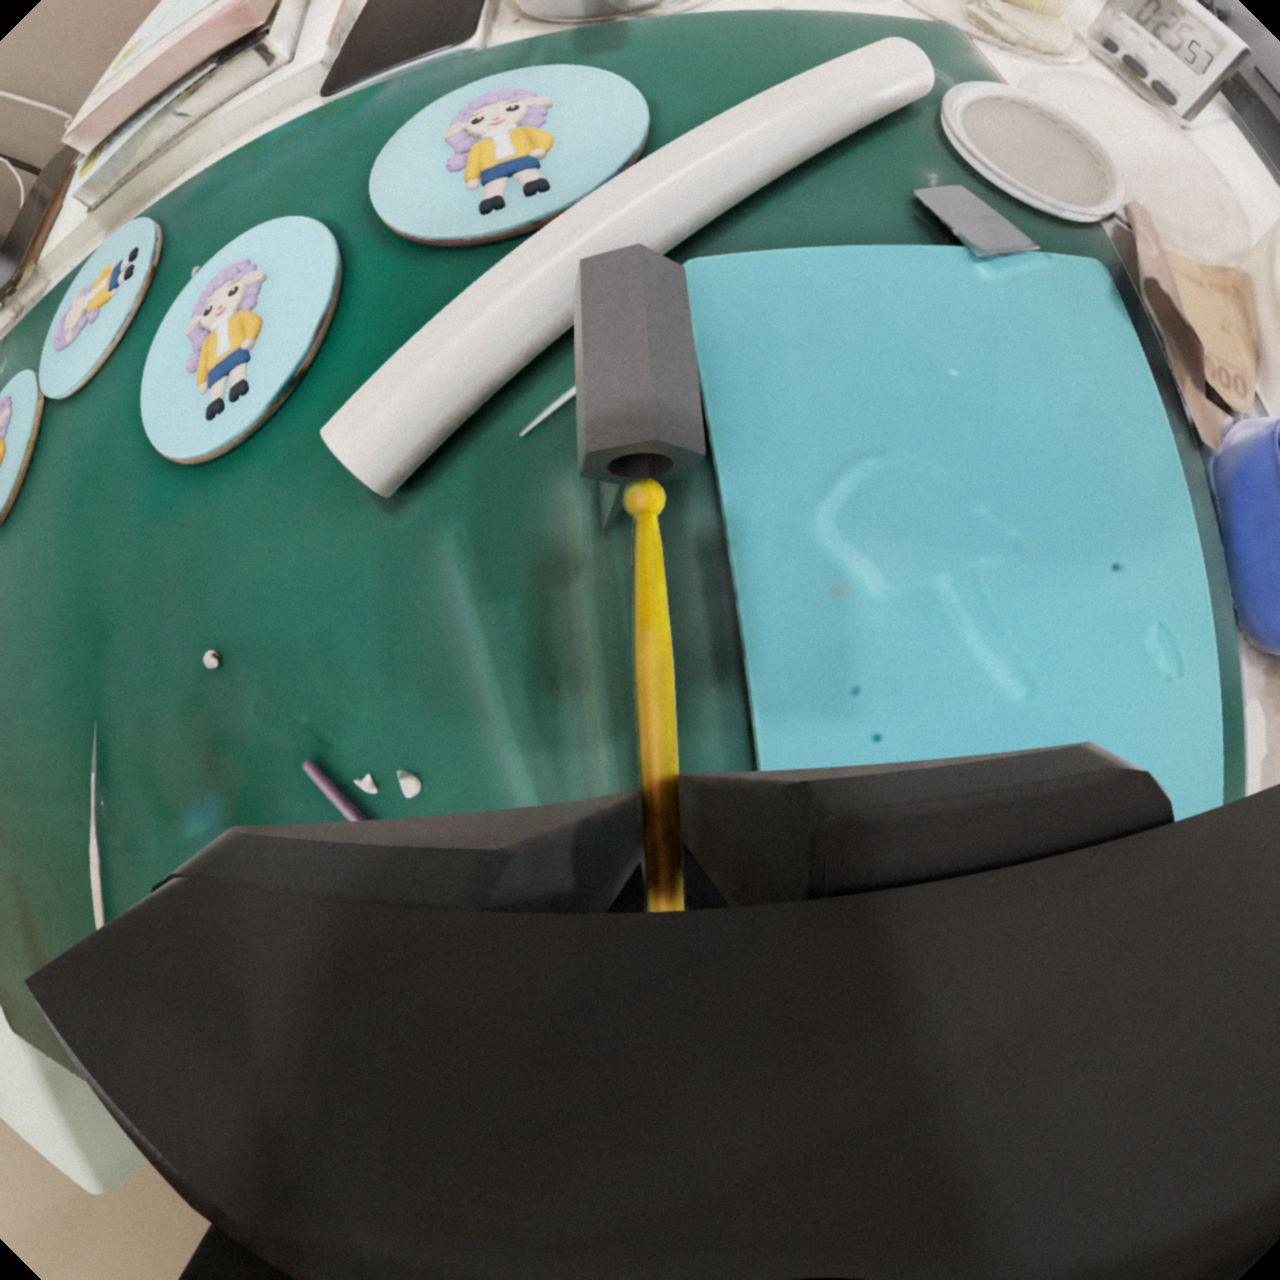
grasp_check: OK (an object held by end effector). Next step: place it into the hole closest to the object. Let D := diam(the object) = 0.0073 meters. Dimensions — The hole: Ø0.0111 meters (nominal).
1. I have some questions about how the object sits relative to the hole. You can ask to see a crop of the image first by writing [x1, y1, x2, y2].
[520, 420, 760, 660]
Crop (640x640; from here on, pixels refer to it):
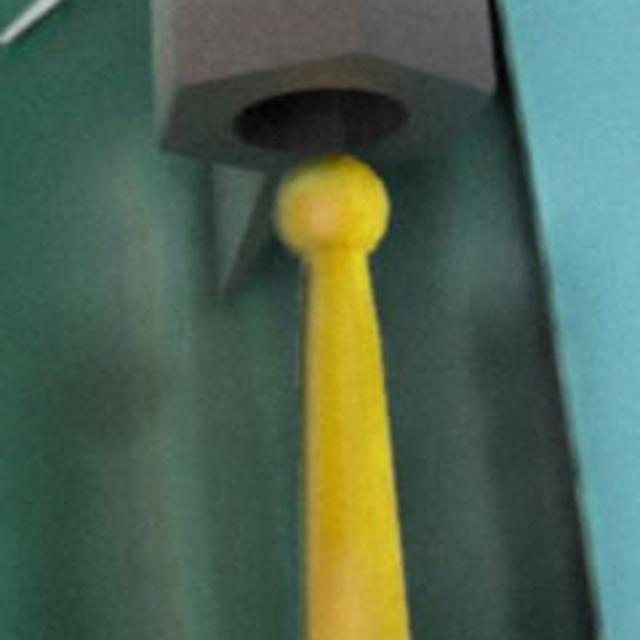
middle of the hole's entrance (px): (321, 121)
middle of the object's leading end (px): (327, 154)
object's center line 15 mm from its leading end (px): (341, 390)
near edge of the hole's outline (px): (318, 88)
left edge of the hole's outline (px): (231, 128)
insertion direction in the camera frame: [-0.06, -1.00, 0.08]
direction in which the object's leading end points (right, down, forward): [-0.06, -1.00, 0.03]
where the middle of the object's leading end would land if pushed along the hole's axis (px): (325, 130)
